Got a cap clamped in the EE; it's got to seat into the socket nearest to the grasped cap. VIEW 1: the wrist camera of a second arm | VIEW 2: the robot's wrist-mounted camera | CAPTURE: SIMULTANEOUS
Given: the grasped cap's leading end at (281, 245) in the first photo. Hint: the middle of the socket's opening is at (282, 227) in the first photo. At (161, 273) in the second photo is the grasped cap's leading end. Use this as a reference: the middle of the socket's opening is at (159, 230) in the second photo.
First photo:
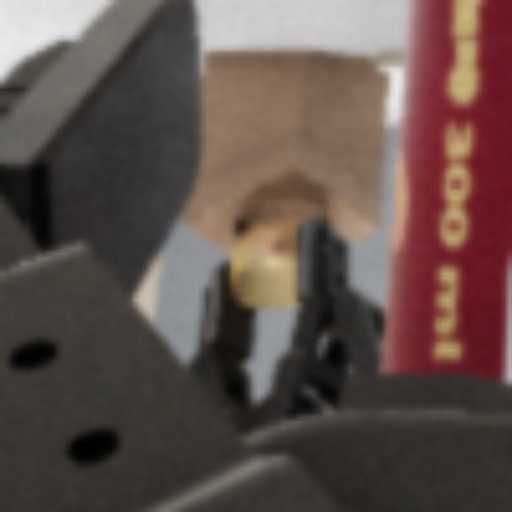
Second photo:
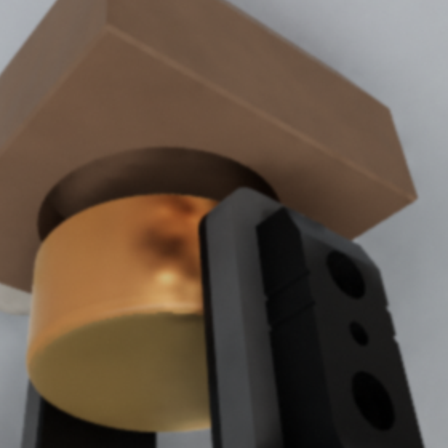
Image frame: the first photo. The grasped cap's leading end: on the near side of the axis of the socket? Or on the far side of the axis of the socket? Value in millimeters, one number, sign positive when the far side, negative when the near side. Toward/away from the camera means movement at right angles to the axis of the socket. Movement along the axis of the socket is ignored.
0.3

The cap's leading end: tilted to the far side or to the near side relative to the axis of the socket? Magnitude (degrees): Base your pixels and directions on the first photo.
1° to the near side

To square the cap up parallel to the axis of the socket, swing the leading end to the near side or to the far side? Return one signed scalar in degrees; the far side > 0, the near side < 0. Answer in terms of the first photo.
1

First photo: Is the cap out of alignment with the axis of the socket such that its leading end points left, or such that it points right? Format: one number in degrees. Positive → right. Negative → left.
-1

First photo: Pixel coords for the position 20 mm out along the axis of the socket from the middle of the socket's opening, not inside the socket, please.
(280, 268)

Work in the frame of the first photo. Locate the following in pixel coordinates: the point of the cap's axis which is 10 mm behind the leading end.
(280, 266)

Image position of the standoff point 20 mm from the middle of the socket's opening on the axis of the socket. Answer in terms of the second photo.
(163, 335)

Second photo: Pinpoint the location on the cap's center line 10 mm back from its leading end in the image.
(162, 328)

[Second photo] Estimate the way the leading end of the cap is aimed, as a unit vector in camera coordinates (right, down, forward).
[0.02, -0.76, 0.65]

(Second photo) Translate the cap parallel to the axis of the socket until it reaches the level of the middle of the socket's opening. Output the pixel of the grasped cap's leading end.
(159, 229)

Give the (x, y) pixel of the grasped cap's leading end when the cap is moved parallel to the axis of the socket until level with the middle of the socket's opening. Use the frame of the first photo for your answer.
(282, 227)

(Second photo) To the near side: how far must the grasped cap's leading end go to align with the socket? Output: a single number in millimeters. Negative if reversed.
-0.3
